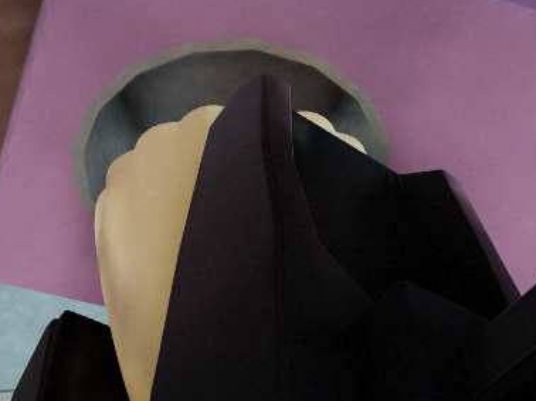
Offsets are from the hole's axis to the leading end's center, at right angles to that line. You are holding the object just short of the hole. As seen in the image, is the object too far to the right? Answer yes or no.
Yes

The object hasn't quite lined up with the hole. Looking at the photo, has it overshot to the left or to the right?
It has overshot to the right.

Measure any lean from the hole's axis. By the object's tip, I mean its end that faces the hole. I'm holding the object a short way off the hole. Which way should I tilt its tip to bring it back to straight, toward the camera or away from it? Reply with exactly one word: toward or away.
away

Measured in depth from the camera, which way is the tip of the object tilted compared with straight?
Toward the camera

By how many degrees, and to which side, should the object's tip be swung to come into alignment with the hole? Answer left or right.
4 degrees, right

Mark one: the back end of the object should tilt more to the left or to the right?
left

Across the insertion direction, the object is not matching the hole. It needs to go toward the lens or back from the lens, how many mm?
Toward the lens, 2.8 mm.

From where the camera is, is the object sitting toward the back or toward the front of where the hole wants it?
back
